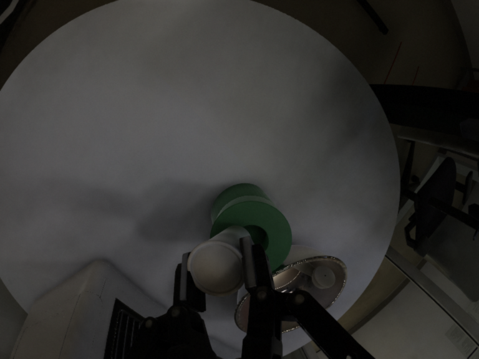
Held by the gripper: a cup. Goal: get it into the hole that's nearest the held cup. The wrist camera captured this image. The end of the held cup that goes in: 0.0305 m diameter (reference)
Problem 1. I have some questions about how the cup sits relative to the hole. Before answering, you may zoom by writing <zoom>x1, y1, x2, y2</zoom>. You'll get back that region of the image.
<zoom>180, 210, 300, 330</zoom>
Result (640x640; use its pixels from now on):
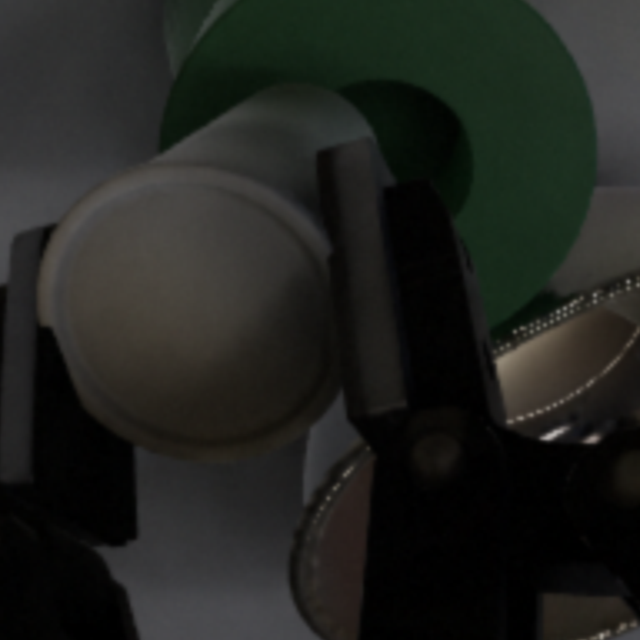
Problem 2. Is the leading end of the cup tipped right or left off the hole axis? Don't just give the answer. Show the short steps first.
Leading end at [298, 161]
50 mm back along its center line: [241, 247]
If it were straight, that would be at [285, 287]
The difference has a component of 44.3 px left
At about 7.53 px/mm, that's 44.3 / 7.53 = 5.9 mm
Its tail end leans asin(5.9 / 50) = 7° that way, so its leading end points right
Answer: Right
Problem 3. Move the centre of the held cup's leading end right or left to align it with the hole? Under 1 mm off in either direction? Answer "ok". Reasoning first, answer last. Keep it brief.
Leading end at [298, 161], hole at [379, 169]
Gap along the axis ≈ 3.4 mm
Pushed straight in, it lands at [299, 155]
Its miss has a component of 79.9 px left
Scale that way ≈ 5.63 px/mm
Offset = 79.9 / 5.63 = 14.2 mm
Answer: Right
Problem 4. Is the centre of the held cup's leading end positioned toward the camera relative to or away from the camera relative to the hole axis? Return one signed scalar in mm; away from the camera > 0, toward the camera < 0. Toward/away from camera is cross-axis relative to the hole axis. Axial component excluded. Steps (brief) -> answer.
Leading end at [298, 161], hole at [379, 169]
Gap along the axis ≈ 3.4 mm
Pushed straight in, it lands at [299, 155]
Its miss has a component of 14.5 px toward the camera
Scale that way ≈ 5.22 px/mm
Offset = 14.5 / 5.22 = 2.8 mm
Answer: -2.8
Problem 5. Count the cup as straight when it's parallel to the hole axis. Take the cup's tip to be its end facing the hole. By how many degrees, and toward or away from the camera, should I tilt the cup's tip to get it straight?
6 degrees, toward the camera.
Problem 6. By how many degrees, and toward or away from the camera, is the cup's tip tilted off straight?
6 degrees, away from the camera.
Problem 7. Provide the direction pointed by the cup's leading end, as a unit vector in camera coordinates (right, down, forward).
[0.14, 0.05, 0.99]
